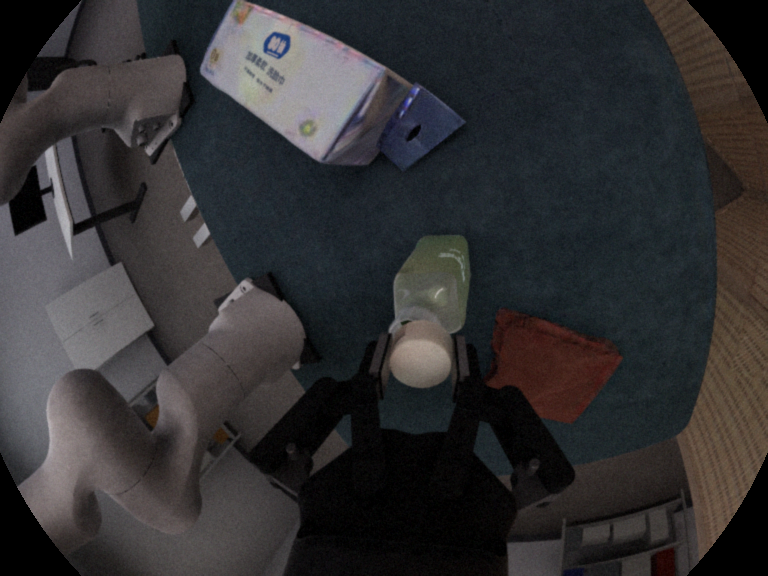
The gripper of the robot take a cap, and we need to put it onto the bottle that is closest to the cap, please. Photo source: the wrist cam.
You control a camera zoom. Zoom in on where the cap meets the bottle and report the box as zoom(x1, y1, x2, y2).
zoom(370, 280, 480, 390)
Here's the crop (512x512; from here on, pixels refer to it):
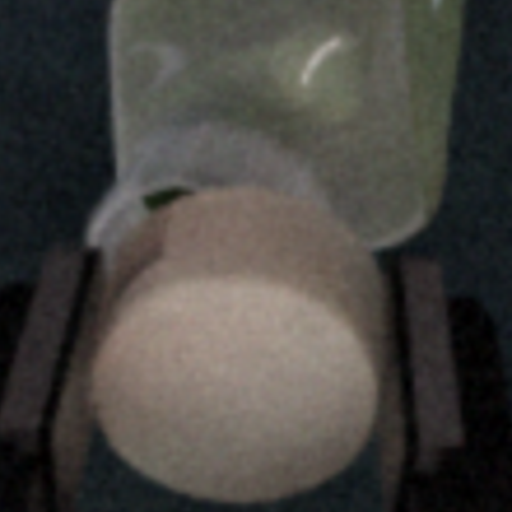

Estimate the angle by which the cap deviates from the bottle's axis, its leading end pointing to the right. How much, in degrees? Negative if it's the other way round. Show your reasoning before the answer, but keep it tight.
Leading end at (244, 307)
20 mm back along its center line: (233, 400)
If it were straight, that would be at (203, 402)
The difference has a component of 26.0 px to the right
At about 7.95 px/mm, that's 26.0 / 7.95 = 3.3 mm
Its back end leans asin(3.3 / 20) = 9° that way, so its leading end points to the left
=> -9

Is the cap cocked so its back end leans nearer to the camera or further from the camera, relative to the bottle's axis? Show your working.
If it were straight, the cap would be seen about 41° from end-on
It's seen about 36° from end-on
Its back end leans 41 - 36 = 5° nearer to the camera, so its leading end points further from the camera
=> nearer
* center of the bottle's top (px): (195, 278)
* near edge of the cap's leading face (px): (293, 195)
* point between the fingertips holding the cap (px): (240, 331)
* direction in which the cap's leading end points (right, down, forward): [0.18, -0.41, 0.89]
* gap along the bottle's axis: 3.9 mm
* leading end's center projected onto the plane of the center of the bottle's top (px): (251, 290)
